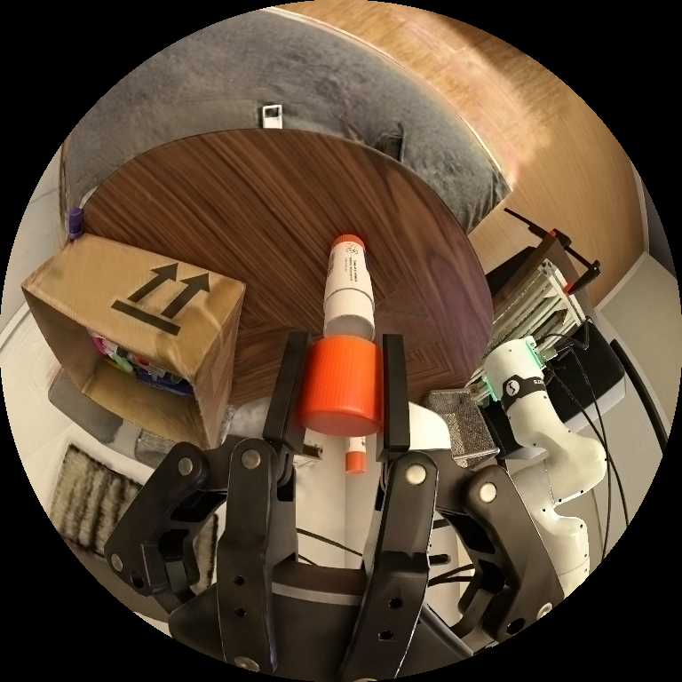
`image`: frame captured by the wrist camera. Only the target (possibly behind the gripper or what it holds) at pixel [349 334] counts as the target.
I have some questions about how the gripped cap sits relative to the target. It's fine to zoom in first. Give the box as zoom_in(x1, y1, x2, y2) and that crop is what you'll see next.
zoom_in(230, 220, 460, 450)
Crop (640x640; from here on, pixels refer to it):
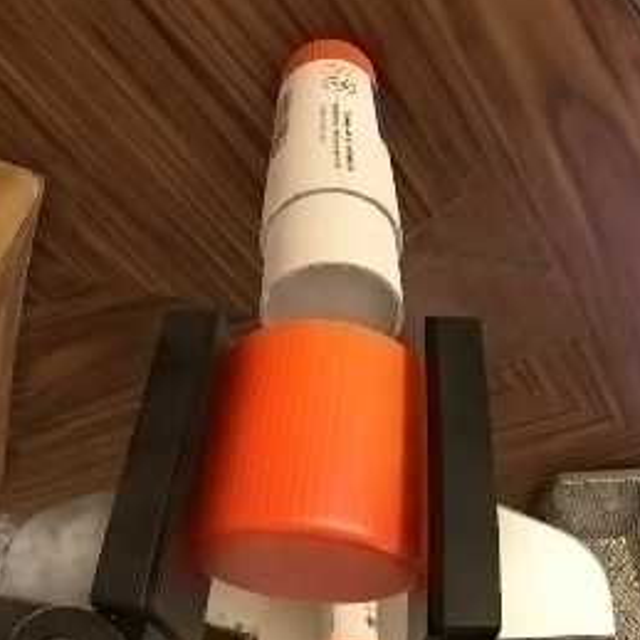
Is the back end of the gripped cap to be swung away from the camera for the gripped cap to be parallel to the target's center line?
No
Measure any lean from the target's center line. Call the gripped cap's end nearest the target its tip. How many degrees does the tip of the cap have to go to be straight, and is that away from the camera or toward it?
6.1°, away from the camera
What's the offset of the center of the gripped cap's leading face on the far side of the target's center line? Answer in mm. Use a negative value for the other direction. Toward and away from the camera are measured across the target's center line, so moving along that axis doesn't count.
-9.5
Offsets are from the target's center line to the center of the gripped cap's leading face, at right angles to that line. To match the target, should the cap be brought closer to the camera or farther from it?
Farther
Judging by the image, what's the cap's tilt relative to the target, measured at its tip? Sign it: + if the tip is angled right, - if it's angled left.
5.3°
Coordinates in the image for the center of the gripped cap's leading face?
(325, 385)
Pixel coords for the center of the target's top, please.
(331, 317)
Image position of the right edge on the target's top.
(404, 317)
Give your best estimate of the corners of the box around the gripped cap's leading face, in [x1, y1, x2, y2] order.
[223, 318, 428, 437]
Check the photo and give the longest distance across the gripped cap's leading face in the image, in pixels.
207 px
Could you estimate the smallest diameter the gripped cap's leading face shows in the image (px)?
118 px
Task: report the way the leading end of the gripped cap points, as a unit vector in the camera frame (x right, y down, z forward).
[0.11, -0.78, 0.62]
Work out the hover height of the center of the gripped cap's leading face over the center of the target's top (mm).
22.8 mm
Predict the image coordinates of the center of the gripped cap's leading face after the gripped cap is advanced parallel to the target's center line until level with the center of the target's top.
(325, 273)
